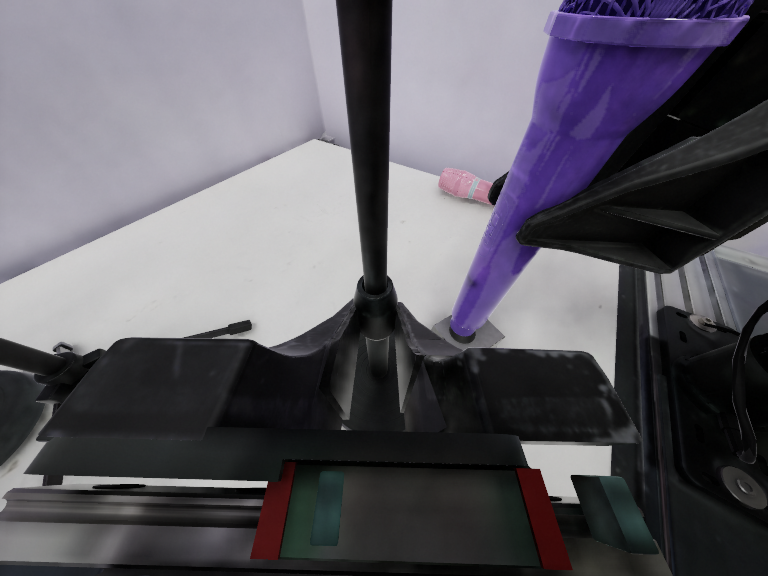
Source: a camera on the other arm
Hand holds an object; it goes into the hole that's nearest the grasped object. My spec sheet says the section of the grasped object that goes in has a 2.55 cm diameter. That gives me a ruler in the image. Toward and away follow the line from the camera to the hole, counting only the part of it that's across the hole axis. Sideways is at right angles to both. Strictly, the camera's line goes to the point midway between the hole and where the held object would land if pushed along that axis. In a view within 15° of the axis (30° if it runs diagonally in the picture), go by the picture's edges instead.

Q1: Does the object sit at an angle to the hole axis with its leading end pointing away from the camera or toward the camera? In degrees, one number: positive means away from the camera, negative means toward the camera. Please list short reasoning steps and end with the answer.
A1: If it were straight, the object would be seen about 34° from end-on
It's seen about 33° from end-on
Its tail end leans 34 - 33 = 1° toward the camera, so its leading end points away from the camera
=> 1
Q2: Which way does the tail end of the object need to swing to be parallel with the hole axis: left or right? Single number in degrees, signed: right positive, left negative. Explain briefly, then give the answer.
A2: Leading end at (462, 325)
50 mm back along its center line: (478, 297)
If it were straight, that would be at (478, 297)
The difference has a component of 0.2 px left
At about 1.26 px/mm, that's 0.2 / 1.26 = 0.2 mm
Its tail end leans asin(0.2 / 50) = 0° that way
=> 0
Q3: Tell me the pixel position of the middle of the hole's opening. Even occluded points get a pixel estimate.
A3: (462, 331)
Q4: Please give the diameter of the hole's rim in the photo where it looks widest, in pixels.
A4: 28 px
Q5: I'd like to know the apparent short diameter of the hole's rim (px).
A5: 22 px
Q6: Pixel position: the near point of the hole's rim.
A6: (456, 341)
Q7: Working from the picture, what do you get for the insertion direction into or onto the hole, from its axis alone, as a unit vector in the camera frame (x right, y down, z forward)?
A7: [0.00, 0.61, 0.79]
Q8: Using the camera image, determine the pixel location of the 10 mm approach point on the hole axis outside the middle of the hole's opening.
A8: (465, 326)
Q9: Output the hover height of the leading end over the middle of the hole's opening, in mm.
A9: 4.3 mm
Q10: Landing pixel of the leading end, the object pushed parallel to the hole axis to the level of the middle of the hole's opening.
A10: (461, 327)
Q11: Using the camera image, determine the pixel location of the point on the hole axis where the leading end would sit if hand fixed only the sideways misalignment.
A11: (463, 329)
